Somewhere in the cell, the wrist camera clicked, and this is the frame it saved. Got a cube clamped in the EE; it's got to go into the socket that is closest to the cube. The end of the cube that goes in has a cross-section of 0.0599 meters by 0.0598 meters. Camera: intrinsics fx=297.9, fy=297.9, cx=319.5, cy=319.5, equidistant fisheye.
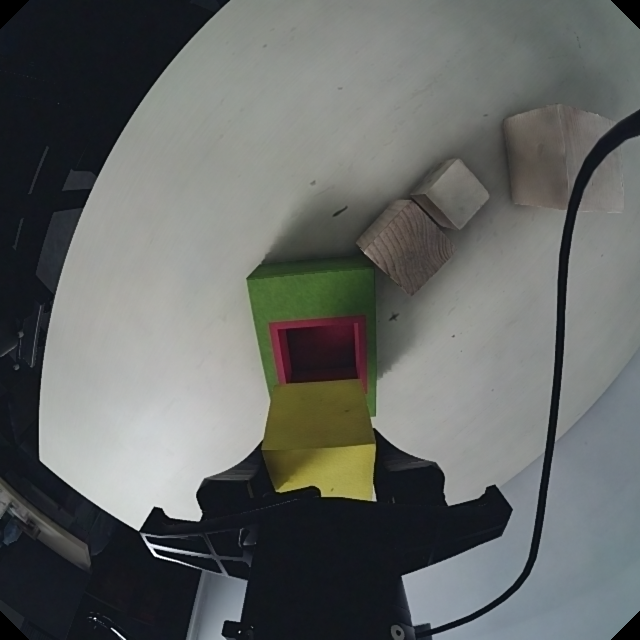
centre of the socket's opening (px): [320, 361]
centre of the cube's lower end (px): [320, 414]
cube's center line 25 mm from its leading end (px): [321, 439]
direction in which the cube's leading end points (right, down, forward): [-0.02, -0.39, 0.92]
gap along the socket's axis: 35.4 mm
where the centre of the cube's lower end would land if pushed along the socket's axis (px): [320, 386]
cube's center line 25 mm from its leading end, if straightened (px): [320, 439]

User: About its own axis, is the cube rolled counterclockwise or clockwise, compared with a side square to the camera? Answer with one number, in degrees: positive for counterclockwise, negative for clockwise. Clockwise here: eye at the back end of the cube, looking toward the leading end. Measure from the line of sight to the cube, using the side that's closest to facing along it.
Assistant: +3

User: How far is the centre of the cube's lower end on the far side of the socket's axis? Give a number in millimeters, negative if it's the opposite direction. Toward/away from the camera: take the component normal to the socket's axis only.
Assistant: +24.5

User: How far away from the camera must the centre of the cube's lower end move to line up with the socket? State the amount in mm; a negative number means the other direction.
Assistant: -24.5
